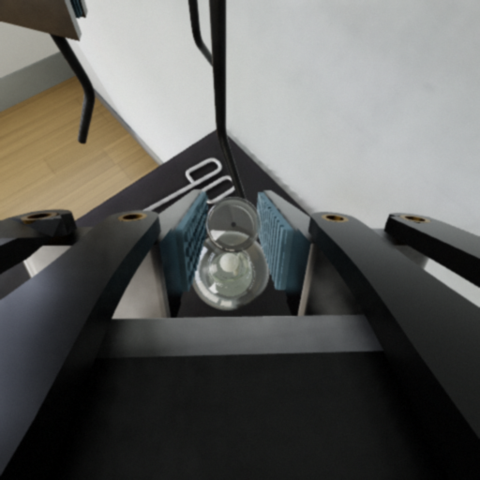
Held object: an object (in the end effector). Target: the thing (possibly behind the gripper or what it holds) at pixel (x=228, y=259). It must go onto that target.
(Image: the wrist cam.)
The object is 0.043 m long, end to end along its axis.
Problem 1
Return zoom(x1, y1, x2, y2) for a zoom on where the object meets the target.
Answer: zoom(180, 190, 280, 290)
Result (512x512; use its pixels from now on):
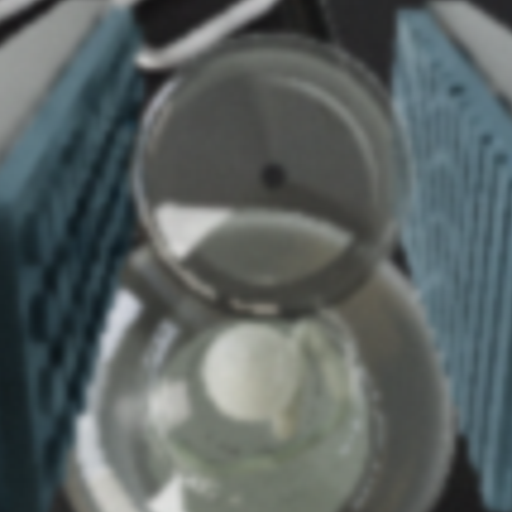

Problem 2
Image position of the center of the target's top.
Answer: [250, 353]

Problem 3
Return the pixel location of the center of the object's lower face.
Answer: [268, 187]

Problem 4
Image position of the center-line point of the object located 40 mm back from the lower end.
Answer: [272, 177]

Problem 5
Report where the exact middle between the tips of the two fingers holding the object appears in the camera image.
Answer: [269, 110]

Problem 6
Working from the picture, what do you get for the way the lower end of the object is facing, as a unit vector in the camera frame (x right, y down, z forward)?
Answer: [-0.05, -0.05, 1.00]

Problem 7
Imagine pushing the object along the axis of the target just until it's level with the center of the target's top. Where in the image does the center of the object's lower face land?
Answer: [269, 298]

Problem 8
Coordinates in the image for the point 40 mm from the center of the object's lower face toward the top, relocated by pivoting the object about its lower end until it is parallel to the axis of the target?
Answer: [267, 23]

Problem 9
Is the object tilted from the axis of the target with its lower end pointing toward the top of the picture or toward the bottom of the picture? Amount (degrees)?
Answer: up, 19°

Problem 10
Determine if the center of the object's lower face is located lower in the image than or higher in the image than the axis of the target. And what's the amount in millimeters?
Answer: higher, 9.8 mm

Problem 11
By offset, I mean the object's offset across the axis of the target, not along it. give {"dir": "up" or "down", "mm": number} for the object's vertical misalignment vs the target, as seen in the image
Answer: {"dir": "up", "mm": 9.8}

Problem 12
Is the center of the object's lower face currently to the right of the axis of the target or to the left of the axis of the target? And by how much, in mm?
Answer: right, 3.3 mm

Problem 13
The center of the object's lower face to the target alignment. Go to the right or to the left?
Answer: left
